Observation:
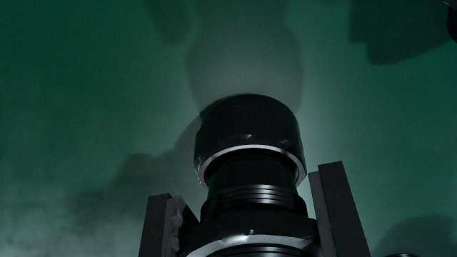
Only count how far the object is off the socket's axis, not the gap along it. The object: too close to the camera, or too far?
Too close
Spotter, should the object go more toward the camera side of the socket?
No
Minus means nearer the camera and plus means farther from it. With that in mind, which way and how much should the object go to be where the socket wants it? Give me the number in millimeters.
+8.5 mm
